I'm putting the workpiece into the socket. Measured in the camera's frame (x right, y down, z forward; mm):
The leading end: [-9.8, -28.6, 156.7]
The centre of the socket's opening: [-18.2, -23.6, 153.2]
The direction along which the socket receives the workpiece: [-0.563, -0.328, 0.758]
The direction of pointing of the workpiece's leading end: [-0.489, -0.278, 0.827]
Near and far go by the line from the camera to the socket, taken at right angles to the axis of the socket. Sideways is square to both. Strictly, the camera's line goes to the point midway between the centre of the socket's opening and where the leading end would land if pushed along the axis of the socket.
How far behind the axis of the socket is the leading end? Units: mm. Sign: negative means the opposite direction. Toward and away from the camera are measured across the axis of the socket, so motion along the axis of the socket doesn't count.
+7

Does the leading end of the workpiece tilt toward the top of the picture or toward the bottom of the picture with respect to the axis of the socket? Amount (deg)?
down, 2 degrees

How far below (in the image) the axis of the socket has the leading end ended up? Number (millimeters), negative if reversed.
-7

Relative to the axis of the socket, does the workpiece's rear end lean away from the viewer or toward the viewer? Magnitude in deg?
toward, 6 degrees
